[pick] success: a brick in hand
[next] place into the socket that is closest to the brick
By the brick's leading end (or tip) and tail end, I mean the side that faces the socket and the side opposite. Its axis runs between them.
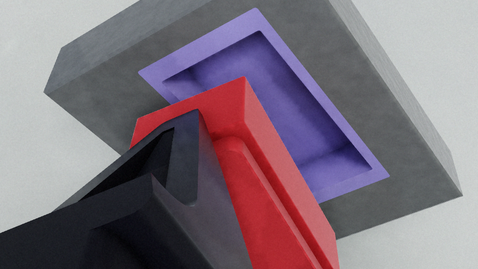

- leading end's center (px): (243, 180)
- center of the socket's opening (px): (274, 128)
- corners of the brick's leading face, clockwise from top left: (136, 118), (244, 74), (335, 233), (243, 263)
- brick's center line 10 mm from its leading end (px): (243, 205)
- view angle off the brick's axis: 42 degrees
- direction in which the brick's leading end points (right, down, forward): [-0.02, -0.59, 0.81]
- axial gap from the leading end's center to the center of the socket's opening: 14.6 mm
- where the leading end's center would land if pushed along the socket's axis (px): (245, 142)
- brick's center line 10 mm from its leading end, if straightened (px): (242, 209)

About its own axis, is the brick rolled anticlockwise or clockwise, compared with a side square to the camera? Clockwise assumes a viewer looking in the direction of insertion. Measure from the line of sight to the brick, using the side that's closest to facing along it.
anticlockwise

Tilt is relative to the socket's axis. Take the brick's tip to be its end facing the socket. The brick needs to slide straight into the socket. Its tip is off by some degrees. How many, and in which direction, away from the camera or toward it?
9 degrees, away from the camera.

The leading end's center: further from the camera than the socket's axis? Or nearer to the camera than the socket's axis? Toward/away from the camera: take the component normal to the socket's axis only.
further

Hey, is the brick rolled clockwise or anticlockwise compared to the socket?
clockwise

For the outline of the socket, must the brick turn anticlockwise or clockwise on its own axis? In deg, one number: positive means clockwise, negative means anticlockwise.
-8
